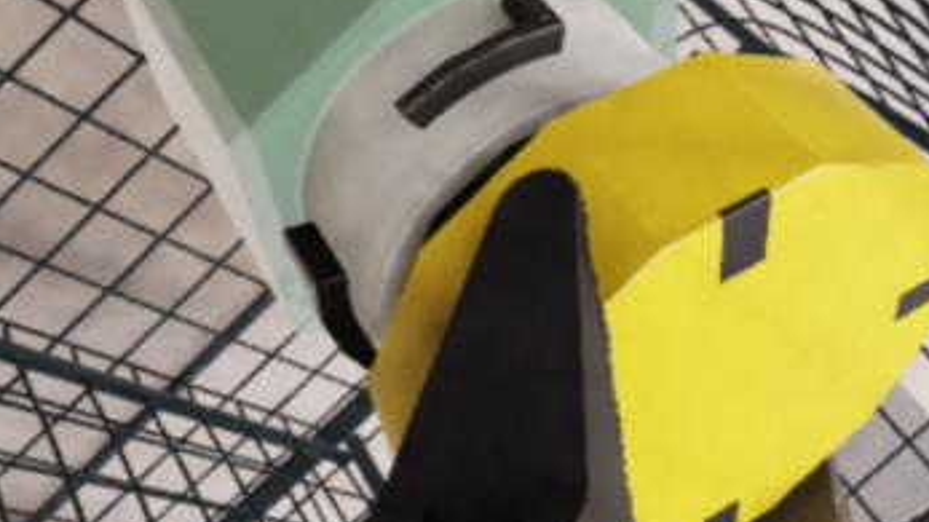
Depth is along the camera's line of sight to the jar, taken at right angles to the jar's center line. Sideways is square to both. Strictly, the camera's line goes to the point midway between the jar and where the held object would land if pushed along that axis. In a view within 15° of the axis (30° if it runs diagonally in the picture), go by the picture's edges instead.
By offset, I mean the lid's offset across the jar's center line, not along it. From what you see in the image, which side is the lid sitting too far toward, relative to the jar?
The right

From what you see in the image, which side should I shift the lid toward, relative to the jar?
The left

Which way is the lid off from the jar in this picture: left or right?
right

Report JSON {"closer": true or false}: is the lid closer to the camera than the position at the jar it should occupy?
{"closer": false}

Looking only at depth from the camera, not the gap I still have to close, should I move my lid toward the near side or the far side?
Toward the near side.

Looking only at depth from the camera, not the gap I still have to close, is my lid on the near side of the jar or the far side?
It's on the far side.
